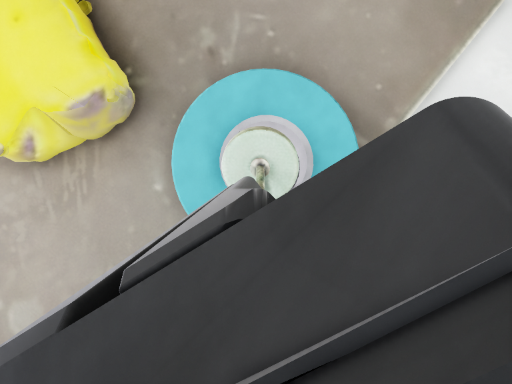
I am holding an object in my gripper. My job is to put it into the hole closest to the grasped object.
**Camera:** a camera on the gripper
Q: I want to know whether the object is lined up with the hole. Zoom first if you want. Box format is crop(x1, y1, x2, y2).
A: crop(170, 70, 340, 240)
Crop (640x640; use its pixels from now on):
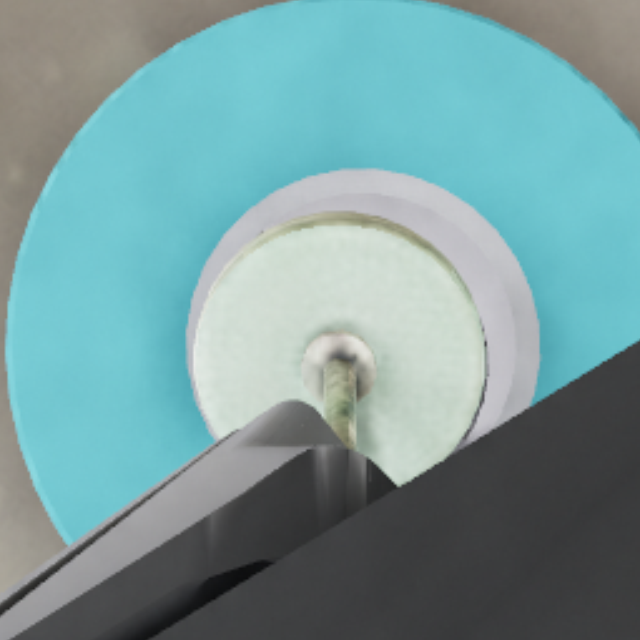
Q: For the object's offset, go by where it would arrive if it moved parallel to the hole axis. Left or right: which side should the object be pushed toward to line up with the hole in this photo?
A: right
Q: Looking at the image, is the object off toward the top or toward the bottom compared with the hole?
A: It's off toward the bottom of the image.
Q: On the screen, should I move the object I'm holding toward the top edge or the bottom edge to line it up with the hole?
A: top
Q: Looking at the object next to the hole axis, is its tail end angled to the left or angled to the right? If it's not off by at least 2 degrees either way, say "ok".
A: left
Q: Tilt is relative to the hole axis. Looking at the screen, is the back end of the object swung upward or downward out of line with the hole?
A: downward
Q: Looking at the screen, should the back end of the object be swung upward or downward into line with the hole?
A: upward
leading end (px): x=340, y=349
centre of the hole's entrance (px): x=364, y=345
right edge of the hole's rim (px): x=516, y=346
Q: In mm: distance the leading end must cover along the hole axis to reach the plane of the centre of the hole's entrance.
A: Unclear when looking along the axis: about 0 to 7 mm. A look from the side would help.
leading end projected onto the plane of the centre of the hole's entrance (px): x=337, y=354
